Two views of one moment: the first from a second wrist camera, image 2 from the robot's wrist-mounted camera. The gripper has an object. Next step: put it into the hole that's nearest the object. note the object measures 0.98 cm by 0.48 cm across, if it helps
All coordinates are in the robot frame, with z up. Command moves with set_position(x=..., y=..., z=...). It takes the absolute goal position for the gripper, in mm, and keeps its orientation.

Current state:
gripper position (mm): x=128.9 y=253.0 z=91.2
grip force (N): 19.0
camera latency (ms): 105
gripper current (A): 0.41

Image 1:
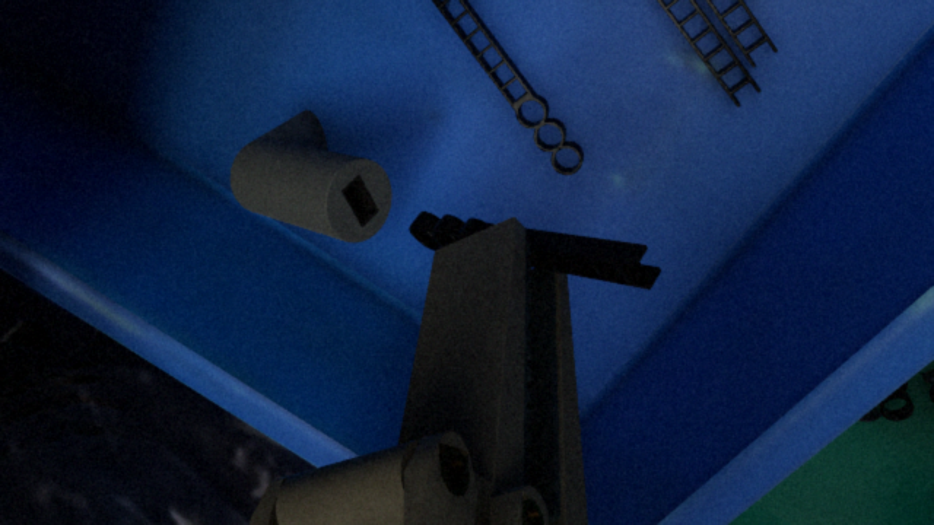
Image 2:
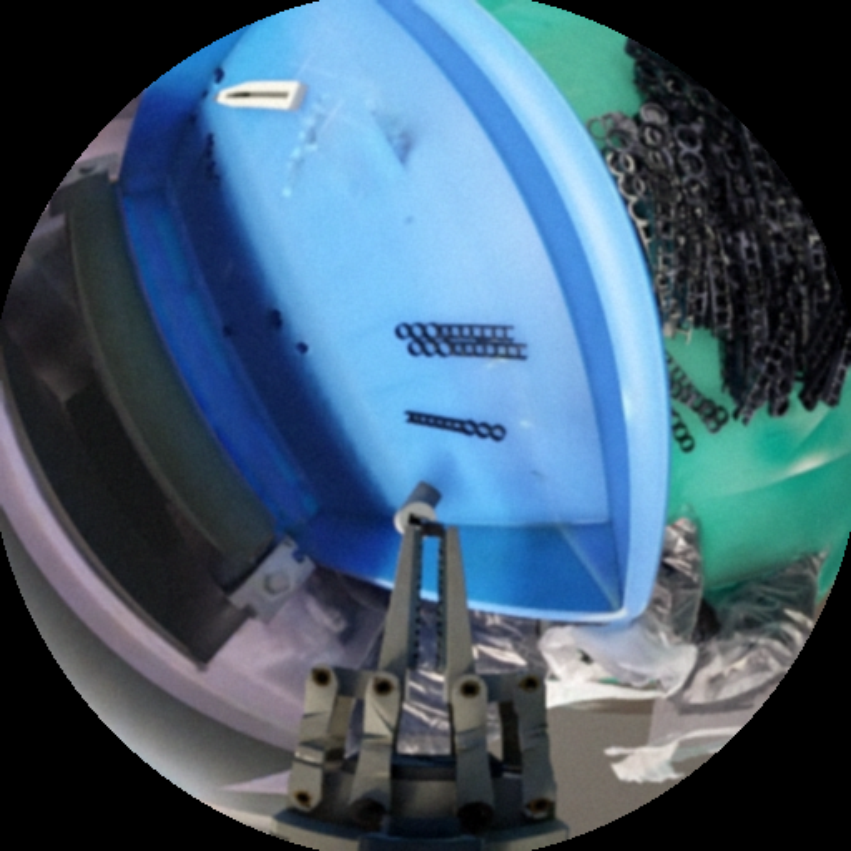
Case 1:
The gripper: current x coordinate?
128.9 mm
